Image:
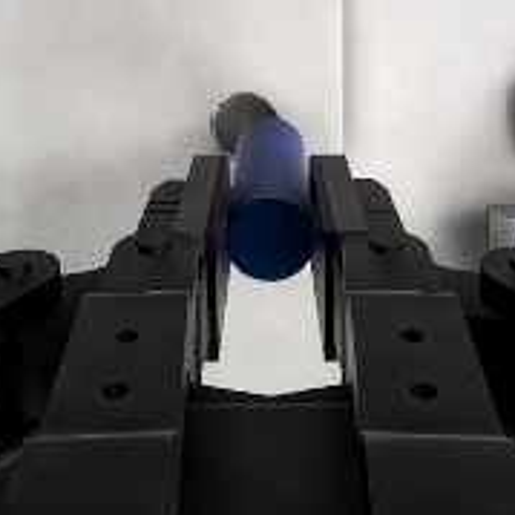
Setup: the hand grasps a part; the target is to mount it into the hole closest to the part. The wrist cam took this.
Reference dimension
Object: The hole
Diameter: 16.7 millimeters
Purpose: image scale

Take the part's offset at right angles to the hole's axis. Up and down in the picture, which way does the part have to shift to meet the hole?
Up
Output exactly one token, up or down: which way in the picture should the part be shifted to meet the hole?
up
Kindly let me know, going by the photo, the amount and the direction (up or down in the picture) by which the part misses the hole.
Down, 4.9 mm
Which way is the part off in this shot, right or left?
It's off to the right.
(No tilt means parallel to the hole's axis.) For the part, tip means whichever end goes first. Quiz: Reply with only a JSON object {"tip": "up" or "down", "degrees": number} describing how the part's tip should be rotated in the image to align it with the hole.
{"tip": "down", "degrees": 15}
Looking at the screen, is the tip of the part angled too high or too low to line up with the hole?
Too high
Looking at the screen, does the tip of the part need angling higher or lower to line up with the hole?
Lower
